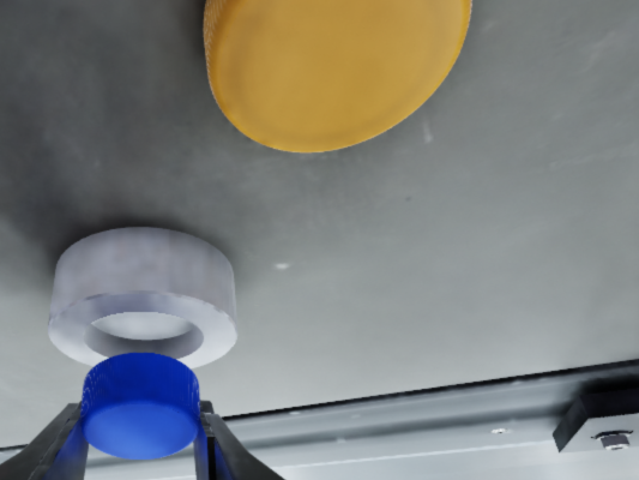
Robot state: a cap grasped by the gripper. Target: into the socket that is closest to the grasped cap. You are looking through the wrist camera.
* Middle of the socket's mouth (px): (143, 339)
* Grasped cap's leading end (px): (141, 388)
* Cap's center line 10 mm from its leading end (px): (140, 421)
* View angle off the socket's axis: 65°
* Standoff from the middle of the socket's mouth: 15.8 mm
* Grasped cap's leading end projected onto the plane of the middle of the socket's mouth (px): (143, 336)
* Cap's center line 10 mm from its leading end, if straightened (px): (140, 425)
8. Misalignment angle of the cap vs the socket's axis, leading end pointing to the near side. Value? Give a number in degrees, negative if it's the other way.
-16
